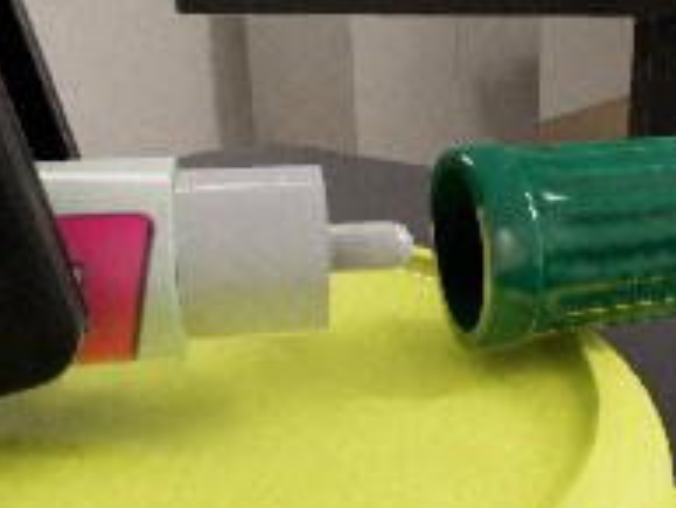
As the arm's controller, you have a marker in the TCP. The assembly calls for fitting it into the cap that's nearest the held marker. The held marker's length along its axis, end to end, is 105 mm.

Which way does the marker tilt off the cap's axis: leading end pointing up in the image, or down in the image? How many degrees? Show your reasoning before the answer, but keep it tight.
Leading end at (413, 245)
20 mm back along its center line: (166, 257)
If it were straight, that would be at (166, 273)
The difference has a component of 16.7 px up in the image
At about 12.65 px/mm, that's 16.7 / 12.65 = 1.3 mm
Its back end leans asin(1.3 / 20) = 4° that way, so its leading end points down in the image
=> down, 4 degrees
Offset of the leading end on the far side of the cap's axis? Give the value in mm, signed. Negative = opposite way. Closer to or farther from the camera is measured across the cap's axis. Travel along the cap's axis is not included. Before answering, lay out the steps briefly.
Leading end at (413, 245), cap at (457, 249)
Gap along the axis ≈ 5.4 mm
Pushed straight in, it lands at (476, 238)
Its miss has a component of 20.8 px closer to the camera
Scale that way ≈ 3.43 px/mm
Offset = 20.8 / 3.43 = 6.1 mm
=> -6.1
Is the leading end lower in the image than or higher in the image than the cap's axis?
higher
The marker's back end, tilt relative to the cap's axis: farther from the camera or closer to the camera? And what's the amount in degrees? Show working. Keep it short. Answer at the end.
If it were straight, the marker would be seen about 76° from end-on
It's seen about 79° from end-on
Its back end leans 79 - 76 = 3° farther from the camera, so its leading end points closer to the camera
=> farther, 3 degrees
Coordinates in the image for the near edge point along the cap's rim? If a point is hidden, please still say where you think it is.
(483, 247)
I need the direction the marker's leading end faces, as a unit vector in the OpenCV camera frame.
[0.99, -0.05, 0.10]
